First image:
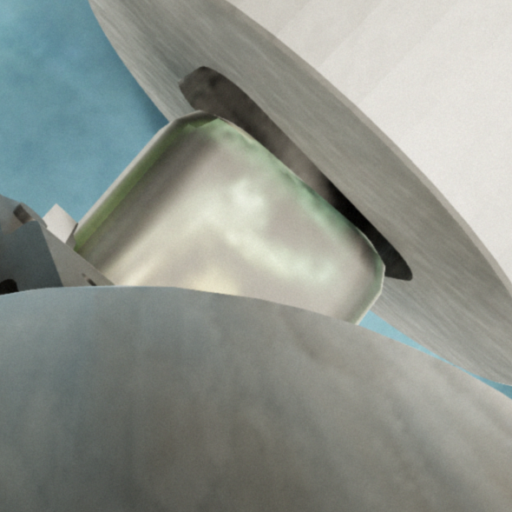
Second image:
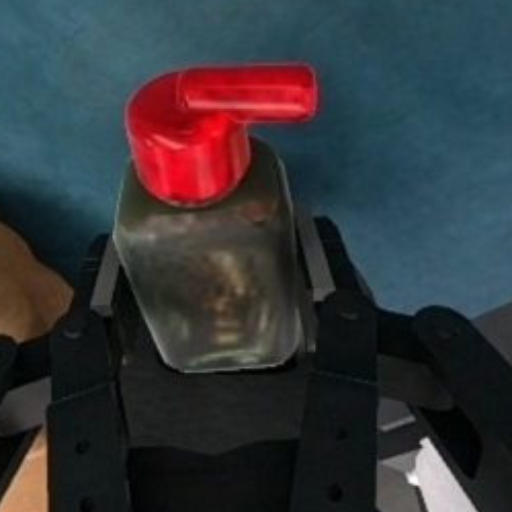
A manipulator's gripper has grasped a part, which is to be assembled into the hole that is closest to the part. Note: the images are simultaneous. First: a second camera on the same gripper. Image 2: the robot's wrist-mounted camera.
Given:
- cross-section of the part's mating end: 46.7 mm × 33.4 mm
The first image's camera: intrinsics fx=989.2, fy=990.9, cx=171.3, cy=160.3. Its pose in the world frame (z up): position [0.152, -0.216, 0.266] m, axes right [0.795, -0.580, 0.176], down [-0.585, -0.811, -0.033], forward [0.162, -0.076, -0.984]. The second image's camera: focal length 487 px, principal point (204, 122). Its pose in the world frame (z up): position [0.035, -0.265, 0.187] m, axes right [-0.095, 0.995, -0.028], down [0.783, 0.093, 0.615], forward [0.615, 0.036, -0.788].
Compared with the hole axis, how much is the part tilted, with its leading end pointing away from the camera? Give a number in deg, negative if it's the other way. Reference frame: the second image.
1
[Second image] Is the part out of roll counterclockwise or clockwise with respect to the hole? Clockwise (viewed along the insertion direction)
counterclockwise
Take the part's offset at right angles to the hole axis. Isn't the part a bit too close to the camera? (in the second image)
Yes
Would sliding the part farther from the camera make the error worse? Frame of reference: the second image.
No
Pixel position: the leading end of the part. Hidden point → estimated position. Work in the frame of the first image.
(281, 188)
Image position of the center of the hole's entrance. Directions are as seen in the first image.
(289, 176)
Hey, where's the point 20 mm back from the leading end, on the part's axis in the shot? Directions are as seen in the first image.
(211, 275)
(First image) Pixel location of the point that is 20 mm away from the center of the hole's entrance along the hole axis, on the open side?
(213, 255)
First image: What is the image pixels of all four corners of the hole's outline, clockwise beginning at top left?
(170, 85), (213, 58), (431, 285), (348, 268)
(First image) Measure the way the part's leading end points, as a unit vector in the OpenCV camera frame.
[0.63, -0.76, 0.17]
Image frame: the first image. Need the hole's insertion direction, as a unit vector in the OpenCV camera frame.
[0.70, -0.70, 0.15]
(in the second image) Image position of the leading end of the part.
(228, 323)
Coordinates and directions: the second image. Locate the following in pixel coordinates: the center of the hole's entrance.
(228, 318)
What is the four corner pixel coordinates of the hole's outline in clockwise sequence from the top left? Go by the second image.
(161, 273), (294, 271), (309, 374), (150, 374)
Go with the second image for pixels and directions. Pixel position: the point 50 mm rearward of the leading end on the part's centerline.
(209, 234)
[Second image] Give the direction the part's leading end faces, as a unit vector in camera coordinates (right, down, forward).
[0.14, 0.77, 0.63]
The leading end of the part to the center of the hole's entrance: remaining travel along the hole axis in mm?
3.4 mm
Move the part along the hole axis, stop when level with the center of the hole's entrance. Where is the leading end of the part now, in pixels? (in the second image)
(229, 329)
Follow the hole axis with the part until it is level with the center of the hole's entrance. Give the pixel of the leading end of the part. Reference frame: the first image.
(294, 174)
